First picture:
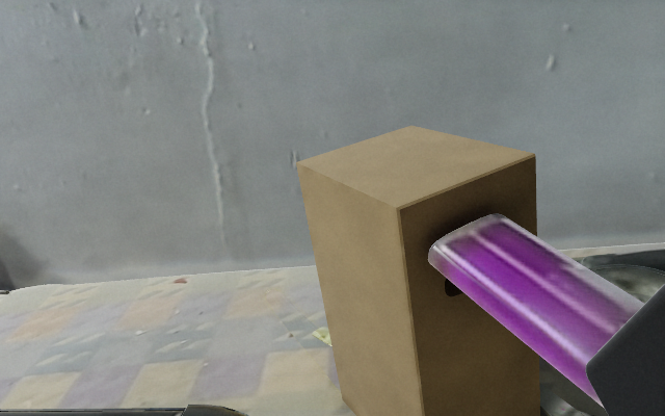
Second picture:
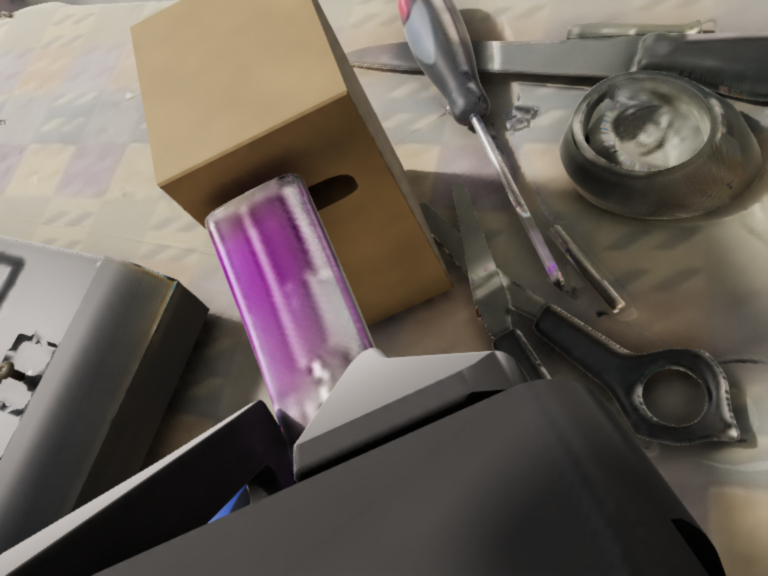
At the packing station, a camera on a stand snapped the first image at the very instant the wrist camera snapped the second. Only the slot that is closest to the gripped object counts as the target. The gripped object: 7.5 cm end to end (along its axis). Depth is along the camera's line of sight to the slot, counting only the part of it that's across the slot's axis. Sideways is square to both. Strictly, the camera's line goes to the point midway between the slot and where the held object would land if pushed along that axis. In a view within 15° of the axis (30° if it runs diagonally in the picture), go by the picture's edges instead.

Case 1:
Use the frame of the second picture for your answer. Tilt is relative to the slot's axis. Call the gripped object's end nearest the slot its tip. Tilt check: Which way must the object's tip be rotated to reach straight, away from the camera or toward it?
The tip must be rotated 13° away from the camera.
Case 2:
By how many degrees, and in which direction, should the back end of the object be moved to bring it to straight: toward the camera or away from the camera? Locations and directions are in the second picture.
13°, toward the camera
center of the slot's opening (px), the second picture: (307, 202)
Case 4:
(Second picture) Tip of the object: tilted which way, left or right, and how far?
5° to the left
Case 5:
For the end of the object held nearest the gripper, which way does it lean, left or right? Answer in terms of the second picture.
right
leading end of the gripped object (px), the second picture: (251, 197)
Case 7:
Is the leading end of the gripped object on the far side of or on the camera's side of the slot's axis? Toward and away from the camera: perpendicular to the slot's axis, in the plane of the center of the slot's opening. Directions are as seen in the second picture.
camera's side
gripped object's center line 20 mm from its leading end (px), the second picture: (282, 279)
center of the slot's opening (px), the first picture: (481, 268)
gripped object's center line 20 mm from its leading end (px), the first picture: (530, 283)
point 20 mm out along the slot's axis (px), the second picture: (328, 271)
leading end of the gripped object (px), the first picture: (464, 235)
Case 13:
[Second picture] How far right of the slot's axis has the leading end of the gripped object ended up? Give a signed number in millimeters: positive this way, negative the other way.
-11
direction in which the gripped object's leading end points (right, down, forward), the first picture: [-0.52, -0.47, 0.71]
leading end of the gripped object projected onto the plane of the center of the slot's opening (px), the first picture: (453, 231)
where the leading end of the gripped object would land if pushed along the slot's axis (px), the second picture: (248, 184)
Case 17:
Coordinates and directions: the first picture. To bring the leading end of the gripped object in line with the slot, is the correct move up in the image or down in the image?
down
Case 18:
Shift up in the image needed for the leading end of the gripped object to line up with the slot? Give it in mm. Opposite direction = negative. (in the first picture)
-5
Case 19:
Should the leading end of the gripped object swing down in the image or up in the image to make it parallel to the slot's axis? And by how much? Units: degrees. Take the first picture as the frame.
10° down
